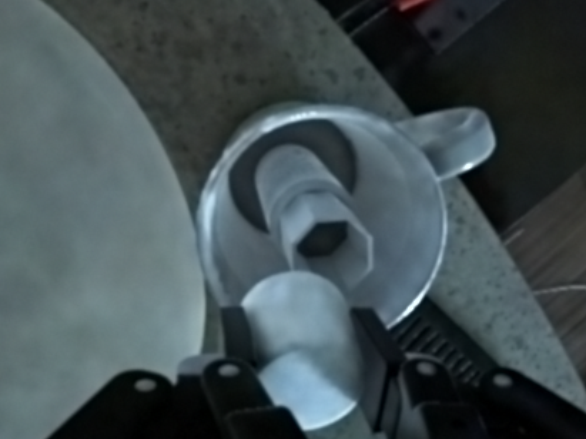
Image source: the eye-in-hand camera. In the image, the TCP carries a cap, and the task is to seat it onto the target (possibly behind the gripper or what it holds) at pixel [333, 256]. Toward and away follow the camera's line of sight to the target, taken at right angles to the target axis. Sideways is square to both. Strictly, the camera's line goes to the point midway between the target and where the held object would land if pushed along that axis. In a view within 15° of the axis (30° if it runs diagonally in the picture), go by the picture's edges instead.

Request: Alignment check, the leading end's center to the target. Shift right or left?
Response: right
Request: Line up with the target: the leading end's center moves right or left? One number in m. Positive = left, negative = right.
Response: -0.0195
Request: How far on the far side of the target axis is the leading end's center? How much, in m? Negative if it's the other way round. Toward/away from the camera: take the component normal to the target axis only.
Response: 0.0070
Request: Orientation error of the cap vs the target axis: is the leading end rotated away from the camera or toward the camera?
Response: toward
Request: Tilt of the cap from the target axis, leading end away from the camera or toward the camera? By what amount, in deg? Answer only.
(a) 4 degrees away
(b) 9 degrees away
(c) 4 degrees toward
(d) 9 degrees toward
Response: d
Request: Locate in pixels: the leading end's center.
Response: [291, 315]
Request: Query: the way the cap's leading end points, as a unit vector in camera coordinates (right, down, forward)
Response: [0.02, -0.58, 0.81]
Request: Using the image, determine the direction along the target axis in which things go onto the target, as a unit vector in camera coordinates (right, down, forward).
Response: [0.03, -0.44, 0.90]
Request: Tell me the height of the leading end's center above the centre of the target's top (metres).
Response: 0.0146 m
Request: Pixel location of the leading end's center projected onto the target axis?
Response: [342, 272]
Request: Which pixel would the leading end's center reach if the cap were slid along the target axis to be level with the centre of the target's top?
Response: [286, 296]
